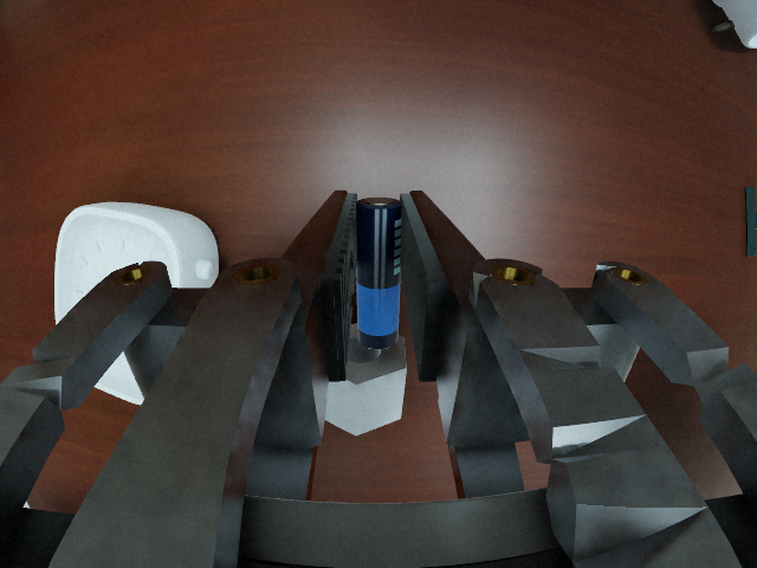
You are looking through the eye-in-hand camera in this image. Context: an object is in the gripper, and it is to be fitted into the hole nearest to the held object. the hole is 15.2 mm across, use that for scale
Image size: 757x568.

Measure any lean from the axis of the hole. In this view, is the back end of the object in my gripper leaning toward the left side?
Yes
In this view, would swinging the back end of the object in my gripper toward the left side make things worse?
Yes
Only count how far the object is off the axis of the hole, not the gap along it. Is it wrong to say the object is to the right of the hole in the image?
No
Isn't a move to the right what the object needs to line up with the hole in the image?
No
